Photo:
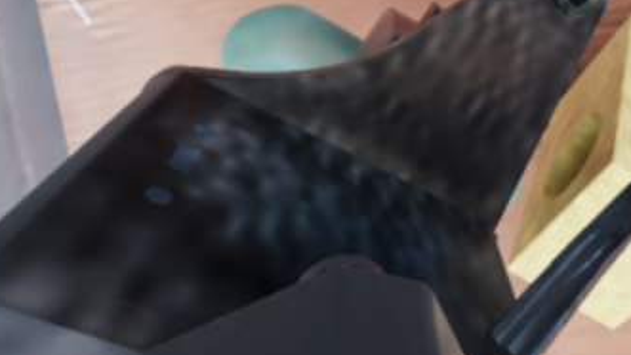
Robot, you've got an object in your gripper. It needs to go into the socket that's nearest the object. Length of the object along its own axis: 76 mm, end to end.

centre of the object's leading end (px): (512, 194)
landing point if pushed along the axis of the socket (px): (542, 212)
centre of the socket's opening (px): (571, 156)

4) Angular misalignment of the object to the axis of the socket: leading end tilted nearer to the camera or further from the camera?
further

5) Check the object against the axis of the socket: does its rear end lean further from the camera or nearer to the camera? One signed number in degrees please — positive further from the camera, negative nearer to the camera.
-10
